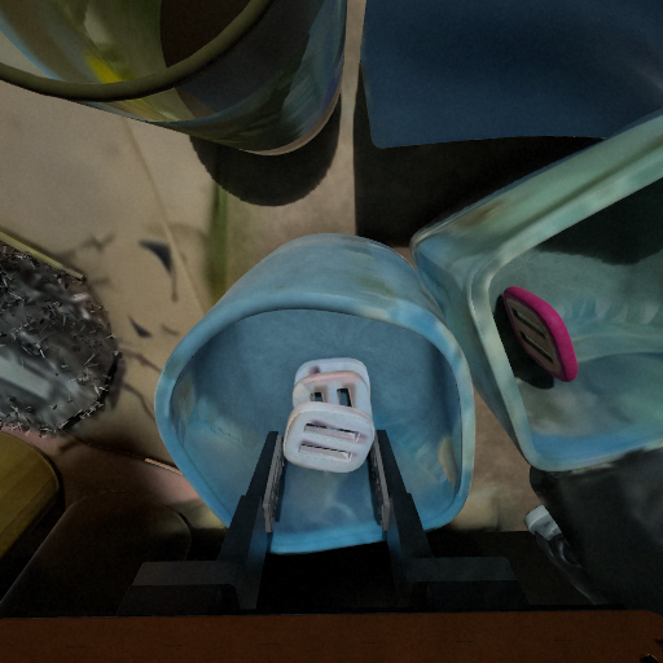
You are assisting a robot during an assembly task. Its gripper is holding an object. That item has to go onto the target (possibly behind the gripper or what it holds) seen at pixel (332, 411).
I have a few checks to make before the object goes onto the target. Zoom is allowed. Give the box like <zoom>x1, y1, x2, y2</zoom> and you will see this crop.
<zoom>220, 280, 410, 470</zoom>
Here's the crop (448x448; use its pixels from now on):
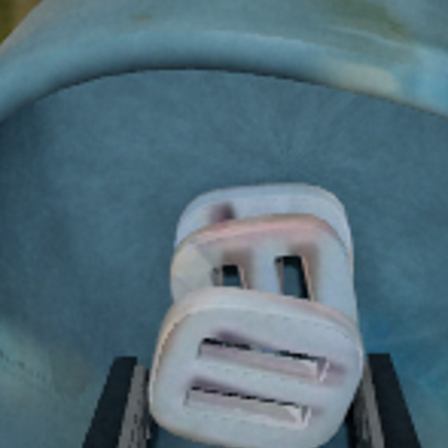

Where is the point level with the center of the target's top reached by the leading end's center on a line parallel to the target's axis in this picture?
(255, 321)

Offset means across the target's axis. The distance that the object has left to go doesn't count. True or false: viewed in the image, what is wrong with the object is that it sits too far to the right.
False

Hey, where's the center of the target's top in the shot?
(264, 310)

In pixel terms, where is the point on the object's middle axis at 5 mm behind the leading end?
(254, 382)

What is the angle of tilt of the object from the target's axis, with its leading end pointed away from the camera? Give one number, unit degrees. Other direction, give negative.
-5

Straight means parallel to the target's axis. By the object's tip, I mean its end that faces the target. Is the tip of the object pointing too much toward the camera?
Yes

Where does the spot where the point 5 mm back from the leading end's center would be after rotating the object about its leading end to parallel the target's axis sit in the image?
(253, 380)

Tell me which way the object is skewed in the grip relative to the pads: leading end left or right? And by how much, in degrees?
0 degrees

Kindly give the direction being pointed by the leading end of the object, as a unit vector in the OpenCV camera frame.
[0.00, -0.49, 0.87]

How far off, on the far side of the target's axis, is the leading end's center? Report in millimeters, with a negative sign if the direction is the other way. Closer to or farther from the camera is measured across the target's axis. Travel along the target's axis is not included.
2.8

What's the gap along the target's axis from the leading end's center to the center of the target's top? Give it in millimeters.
12.9 mm
